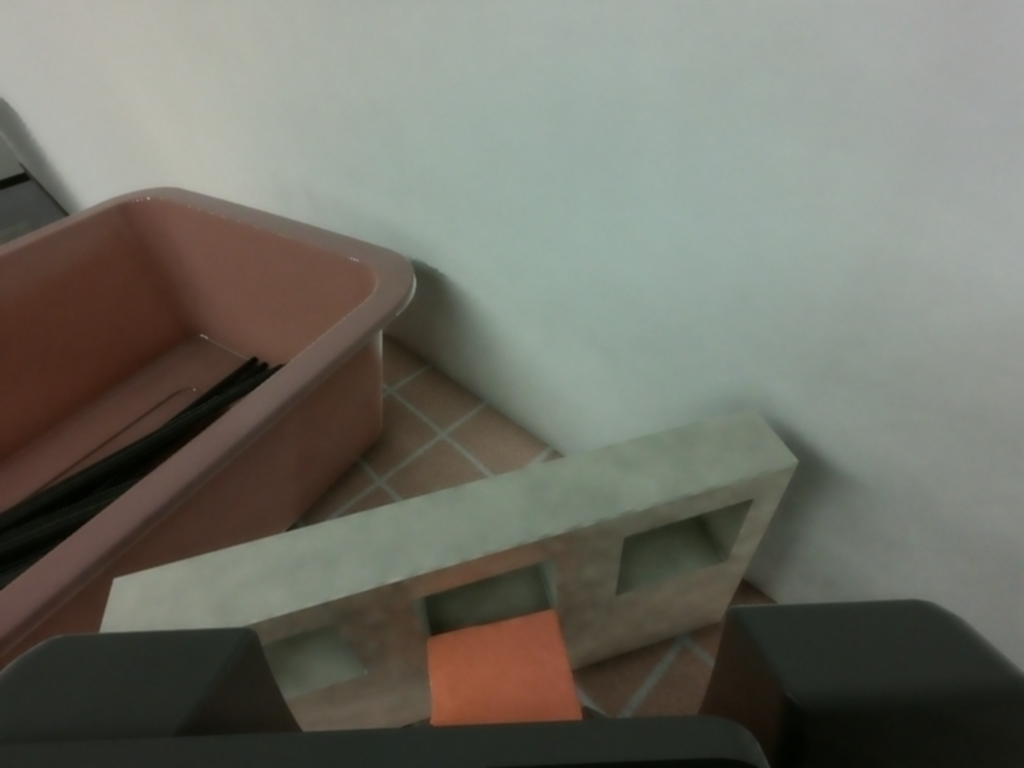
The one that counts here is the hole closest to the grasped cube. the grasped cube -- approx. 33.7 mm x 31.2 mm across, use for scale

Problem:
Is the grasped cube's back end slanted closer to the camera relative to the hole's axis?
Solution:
yes

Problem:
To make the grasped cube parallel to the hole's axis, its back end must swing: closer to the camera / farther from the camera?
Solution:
farther

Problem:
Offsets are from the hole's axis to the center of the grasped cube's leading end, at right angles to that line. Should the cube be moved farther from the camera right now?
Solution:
No

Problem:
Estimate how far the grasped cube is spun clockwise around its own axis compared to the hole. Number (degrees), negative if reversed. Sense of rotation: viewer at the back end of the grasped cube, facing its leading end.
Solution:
-1.1

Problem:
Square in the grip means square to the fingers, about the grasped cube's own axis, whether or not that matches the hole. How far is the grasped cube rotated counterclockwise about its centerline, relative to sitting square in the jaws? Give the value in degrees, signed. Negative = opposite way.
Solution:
+5.1

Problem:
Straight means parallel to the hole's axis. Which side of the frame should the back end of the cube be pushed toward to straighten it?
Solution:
Right

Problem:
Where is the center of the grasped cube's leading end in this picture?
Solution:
(499, 651)

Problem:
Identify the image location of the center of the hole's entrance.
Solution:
(490, 608)

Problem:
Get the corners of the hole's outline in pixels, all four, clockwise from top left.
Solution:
(408, 600), (555, 557), (557, 614), (433, 653)

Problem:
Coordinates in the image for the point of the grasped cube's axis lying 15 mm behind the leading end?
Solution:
(508, 709)

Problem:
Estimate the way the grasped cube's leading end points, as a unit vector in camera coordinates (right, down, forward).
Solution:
[-0.16, -0.57, 0.80]

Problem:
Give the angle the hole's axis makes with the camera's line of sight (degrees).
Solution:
66.2°

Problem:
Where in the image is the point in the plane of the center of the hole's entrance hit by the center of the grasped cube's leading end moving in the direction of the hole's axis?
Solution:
(495, 634)

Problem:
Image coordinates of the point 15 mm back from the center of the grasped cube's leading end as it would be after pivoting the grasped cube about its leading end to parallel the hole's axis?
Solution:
(514, 710)

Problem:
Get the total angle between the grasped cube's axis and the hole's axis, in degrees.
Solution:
9.6°
